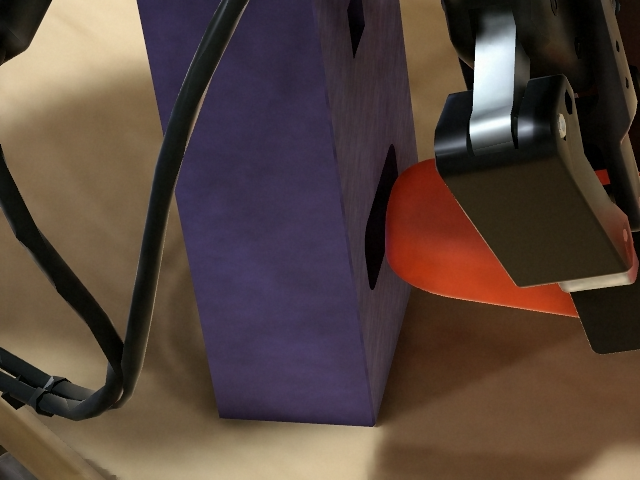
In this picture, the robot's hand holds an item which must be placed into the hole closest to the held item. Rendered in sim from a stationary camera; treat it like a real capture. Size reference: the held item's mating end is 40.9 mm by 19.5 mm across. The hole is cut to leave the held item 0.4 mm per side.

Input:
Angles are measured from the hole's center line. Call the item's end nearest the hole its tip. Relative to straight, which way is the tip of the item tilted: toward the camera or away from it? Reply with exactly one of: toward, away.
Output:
toward

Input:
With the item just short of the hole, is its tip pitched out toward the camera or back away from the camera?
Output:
Out toward the camera

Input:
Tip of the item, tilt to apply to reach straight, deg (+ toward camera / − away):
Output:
-5°

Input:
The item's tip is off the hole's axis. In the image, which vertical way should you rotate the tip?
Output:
Down
